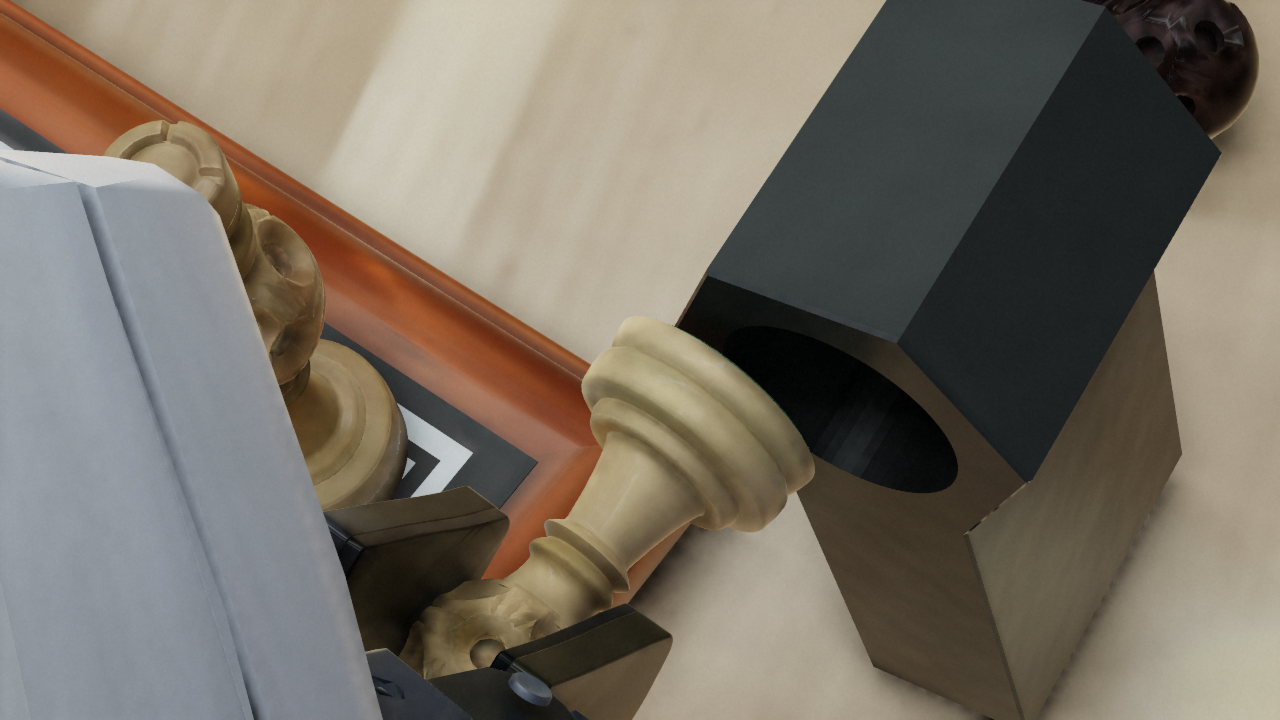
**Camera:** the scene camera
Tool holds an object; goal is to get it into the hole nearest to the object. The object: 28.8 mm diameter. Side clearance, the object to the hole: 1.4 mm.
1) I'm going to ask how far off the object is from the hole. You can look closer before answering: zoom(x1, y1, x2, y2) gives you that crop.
zoom(540, 60, 1200, 720)
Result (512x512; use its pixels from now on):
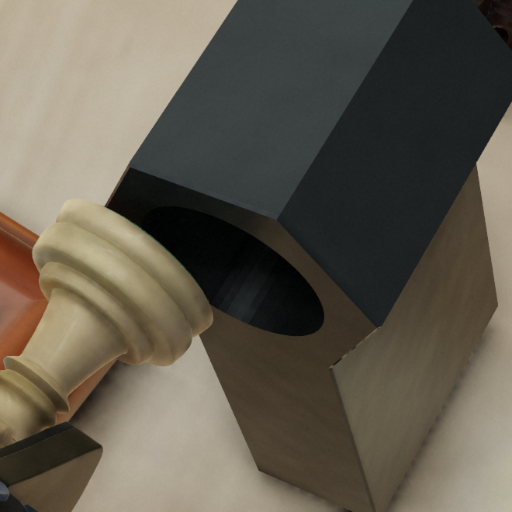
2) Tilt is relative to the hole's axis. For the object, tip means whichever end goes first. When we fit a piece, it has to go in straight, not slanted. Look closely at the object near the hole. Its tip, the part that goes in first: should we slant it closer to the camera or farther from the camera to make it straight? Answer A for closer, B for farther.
B
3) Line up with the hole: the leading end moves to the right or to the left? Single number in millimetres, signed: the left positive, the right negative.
-12.7
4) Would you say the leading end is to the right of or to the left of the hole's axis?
left
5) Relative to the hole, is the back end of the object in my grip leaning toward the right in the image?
No
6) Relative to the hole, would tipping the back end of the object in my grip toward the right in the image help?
Yes
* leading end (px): [139, 262]
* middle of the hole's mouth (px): [231, 272]
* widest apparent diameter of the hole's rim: 208 px
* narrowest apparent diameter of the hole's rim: 80 px
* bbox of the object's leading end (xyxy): [64, 196, 215, 326]
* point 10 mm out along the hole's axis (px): [199, 325]
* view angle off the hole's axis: 67°
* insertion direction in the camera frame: [0.52, -0.77, 0.36]
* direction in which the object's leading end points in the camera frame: [0.62, -0.73, 0.29]
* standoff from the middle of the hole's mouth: 6.1 mm
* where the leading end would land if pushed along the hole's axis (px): [159, 231]
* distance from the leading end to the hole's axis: 12.8 mm
